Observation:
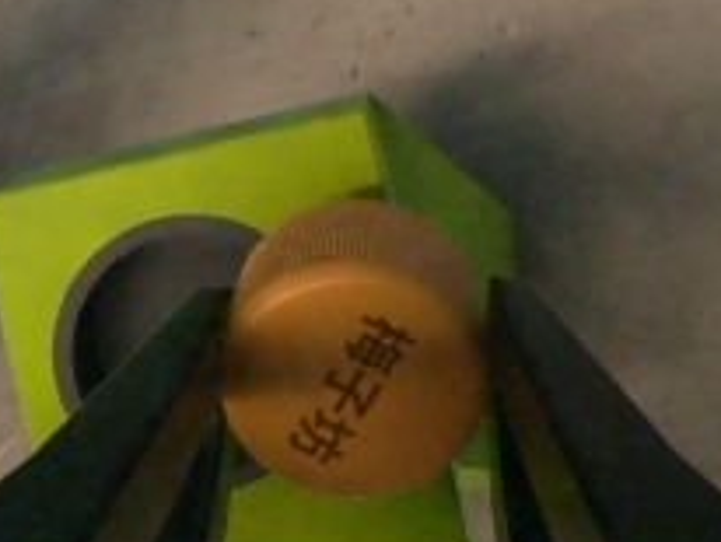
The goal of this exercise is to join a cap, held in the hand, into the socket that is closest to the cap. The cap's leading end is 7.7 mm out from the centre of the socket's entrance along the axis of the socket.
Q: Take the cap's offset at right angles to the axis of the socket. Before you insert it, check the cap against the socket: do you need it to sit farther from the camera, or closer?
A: Farther
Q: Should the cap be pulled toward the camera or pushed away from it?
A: pushed
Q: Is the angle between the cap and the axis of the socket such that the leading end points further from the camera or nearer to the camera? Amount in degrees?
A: 13 deg nearer
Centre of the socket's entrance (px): (193,355)
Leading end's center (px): (357,309)
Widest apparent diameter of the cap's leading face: 242 px
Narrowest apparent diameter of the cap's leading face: 213 px
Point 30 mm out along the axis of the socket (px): (124,484)
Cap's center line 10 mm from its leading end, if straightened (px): (355,341)
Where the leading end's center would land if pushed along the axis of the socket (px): (359,288)
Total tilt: 13 deg
